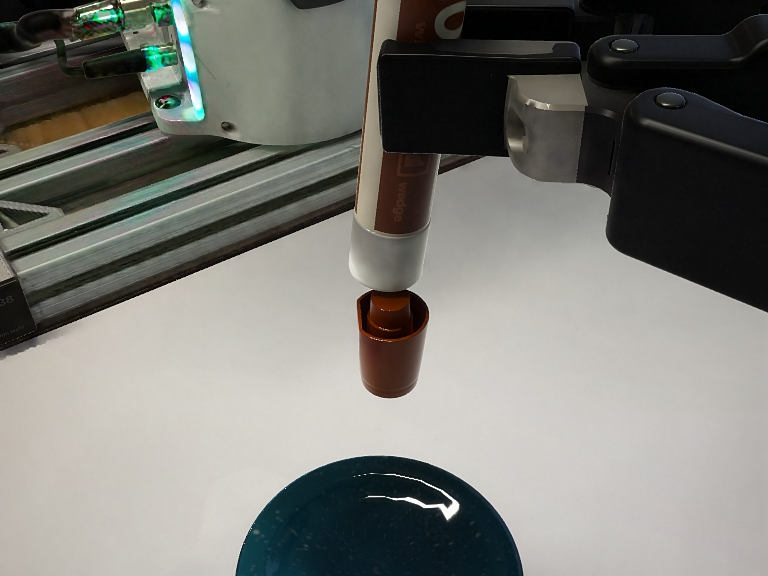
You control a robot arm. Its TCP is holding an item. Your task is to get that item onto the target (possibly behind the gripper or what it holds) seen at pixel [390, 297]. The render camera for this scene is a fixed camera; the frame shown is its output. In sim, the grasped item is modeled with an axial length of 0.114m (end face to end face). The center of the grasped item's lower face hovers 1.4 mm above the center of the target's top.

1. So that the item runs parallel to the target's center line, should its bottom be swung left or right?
right

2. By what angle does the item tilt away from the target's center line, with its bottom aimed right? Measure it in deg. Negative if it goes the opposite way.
-6

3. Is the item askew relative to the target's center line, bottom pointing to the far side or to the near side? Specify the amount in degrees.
near side, 1 deg

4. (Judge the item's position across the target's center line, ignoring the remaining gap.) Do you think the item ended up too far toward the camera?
No

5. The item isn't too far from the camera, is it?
Yes, it is.

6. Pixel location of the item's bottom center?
(385,267)

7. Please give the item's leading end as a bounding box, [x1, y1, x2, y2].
[348, 243, 422, 292]

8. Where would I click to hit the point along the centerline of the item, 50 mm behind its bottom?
(409,83)

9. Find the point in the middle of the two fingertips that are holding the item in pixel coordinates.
(386,71)

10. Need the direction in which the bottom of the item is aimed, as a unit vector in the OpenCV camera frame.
[-0.10, 0.74, 0.67]

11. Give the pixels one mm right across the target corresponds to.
4.3

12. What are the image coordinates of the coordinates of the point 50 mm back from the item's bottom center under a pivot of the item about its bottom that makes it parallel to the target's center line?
(385,83)

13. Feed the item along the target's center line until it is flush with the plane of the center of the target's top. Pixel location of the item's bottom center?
(385,271)
